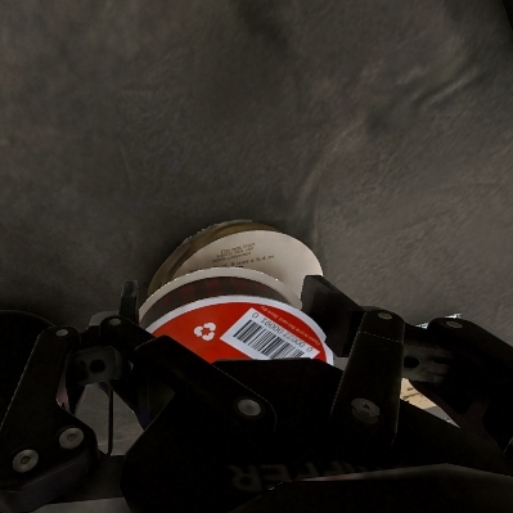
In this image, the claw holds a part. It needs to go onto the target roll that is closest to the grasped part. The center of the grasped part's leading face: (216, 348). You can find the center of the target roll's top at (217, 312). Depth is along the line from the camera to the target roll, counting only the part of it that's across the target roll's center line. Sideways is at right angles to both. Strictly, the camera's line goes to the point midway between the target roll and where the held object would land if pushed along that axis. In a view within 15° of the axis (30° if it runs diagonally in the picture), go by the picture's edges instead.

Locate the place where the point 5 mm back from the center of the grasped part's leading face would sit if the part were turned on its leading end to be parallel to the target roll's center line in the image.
(218, 354)
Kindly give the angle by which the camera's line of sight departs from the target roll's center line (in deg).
41.0
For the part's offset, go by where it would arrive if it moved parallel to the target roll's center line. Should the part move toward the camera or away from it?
toward
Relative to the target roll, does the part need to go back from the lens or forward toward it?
Forward toward the lens, 2.5 mm.
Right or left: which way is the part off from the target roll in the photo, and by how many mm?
Left, 8.7 mm
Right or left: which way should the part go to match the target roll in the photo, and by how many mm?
Right, 8.7 mm
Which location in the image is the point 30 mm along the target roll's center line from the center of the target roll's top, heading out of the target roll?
(233, 347)
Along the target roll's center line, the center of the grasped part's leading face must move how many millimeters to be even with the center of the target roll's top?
24.0 mm
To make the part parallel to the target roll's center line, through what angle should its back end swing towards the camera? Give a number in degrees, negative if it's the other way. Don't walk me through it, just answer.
-5.3
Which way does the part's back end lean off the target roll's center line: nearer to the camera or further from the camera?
nearer
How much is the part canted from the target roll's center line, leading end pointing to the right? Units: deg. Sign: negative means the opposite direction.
+3.6
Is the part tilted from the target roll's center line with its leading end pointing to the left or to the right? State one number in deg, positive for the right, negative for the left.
+3.6
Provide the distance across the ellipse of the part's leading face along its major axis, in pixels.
185
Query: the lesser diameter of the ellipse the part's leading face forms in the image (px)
141
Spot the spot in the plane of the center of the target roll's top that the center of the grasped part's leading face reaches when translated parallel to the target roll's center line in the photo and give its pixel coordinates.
(205, 320)
